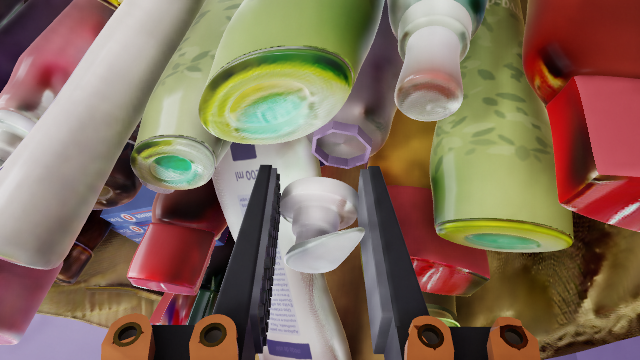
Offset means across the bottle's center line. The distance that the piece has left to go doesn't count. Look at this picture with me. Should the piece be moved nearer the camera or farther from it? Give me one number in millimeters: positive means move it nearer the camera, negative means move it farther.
+3.4 mm
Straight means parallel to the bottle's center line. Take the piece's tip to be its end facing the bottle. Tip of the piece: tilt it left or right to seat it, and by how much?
Right by 5°
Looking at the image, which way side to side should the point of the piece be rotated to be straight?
Right
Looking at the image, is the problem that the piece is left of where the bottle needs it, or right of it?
It's left of it.
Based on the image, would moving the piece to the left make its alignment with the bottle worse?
Yes
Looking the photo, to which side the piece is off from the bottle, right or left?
Left
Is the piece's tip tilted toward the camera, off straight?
No.
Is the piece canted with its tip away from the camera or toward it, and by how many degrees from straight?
Tip away from the camera, 2°
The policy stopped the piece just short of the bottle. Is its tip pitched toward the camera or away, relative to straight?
Its tip is pitched away from the camera.
